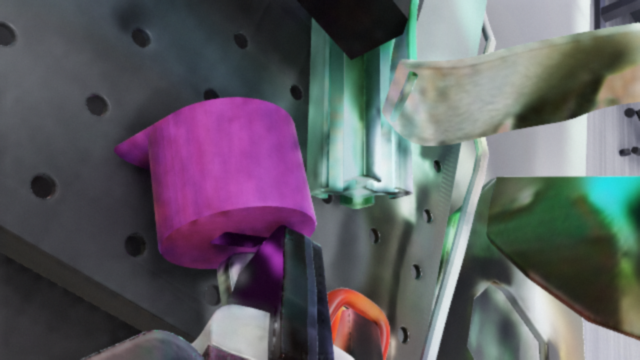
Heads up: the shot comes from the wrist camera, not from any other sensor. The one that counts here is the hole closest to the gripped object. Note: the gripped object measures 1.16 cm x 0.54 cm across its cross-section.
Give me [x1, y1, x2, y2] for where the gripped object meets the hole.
[180, 180, 290, 290]
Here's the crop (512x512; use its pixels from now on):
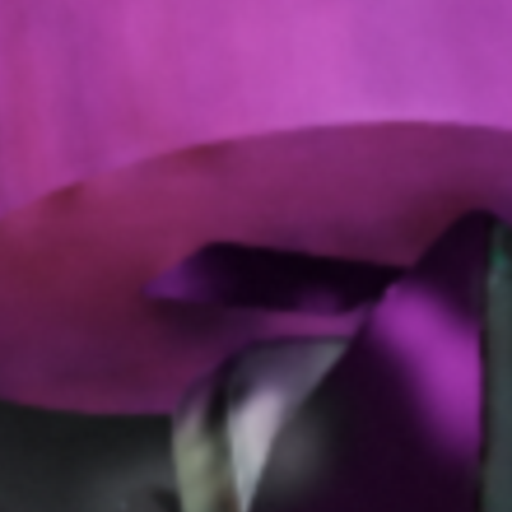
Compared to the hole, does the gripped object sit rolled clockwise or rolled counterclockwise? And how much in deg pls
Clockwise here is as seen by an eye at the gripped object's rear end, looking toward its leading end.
9.6° counterclockwise
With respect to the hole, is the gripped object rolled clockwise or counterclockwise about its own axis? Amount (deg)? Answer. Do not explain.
9.6° counterclockwise
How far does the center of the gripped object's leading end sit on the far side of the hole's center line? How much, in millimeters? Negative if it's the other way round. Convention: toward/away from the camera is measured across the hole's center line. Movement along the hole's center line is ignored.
+6.0
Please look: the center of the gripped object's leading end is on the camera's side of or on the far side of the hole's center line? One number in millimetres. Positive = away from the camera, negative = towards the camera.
+6.0
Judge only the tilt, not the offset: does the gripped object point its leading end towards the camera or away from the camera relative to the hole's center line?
Towards
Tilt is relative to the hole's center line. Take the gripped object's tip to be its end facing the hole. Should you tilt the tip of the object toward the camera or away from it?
away
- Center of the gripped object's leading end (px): (283, 347)
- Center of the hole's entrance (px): (278, 281)
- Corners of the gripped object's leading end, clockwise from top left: (170, 365), (220, 333), (394, 328), (341, 359)
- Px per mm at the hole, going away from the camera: 7.6
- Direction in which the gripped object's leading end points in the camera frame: [-0.20, -0.92, 0.33]
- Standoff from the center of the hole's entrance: 1.2 mm
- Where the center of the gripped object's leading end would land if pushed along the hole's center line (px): (279, 325)
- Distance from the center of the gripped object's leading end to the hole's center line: 6.0 mm
